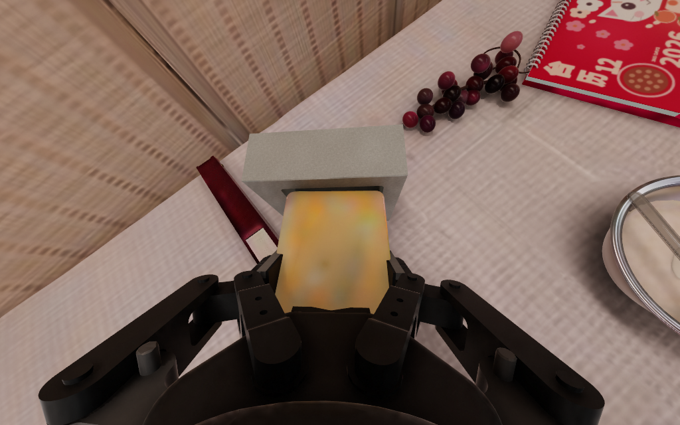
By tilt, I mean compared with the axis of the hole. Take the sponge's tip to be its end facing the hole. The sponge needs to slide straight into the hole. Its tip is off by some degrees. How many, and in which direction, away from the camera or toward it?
12 degrees, away from the camera.
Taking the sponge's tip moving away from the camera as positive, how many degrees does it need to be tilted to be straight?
-12°
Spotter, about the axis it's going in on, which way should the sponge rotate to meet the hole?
Counterclockwise
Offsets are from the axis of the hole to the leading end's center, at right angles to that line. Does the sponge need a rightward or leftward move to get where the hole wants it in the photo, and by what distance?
Leftward, 2 mm
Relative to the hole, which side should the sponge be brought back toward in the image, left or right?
Left
